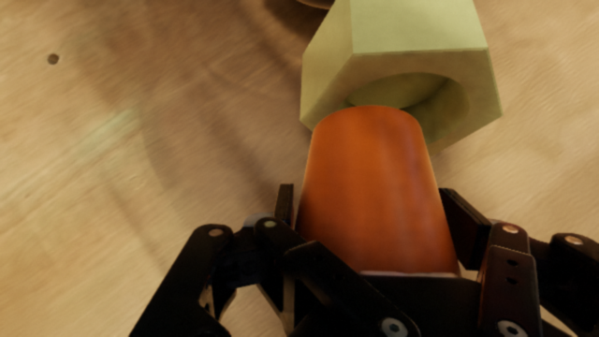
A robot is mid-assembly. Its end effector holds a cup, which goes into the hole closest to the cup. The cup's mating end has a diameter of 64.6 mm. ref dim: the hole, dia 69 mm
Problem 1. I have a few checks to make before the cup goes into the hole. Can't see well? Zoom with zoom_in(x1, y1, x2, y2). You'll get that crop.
zoom_in(220, 0, 540, 320)
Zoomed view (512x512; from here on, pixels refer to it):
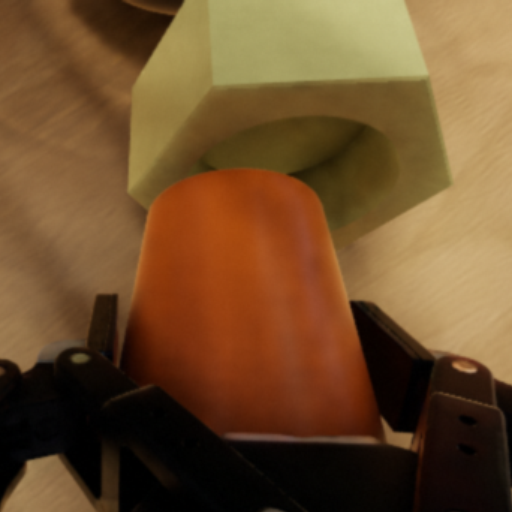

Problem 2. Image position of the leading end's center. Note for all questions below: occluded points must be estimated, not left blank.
x=231, y=209

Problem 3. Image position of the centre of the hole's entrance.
x=285, y=190

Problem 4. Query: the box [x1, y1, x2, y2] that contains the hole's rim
[182, 115, 399, 242]

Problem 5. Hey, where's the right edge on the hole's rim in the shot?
x=398, y=175

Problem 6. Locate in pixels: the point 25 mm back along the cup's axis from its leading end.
x=234, y=278

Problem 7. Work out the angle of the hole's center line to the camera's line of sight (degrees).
54.9

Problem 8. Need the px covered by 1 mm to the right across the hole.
3.1

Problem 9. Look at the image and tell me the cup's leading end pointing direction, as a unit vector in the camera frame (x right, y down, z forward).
[0.05, -0.93, 0.37]

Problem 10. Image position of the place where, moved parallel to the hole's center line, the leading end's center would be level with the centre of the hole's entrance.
x=230, y=195

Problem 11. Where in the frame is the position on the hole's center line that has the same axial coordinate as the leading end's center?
x=287, y=204

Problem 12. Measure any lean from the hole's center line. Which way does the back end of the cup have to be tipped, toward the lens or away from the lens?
Toward the lens

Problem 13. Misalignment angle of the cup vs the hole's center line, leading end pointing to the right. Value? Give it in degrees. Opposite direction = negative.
2.2

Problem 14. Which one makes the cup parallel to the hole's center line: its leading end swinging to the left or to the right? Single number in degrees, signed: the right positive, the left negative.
-2.2
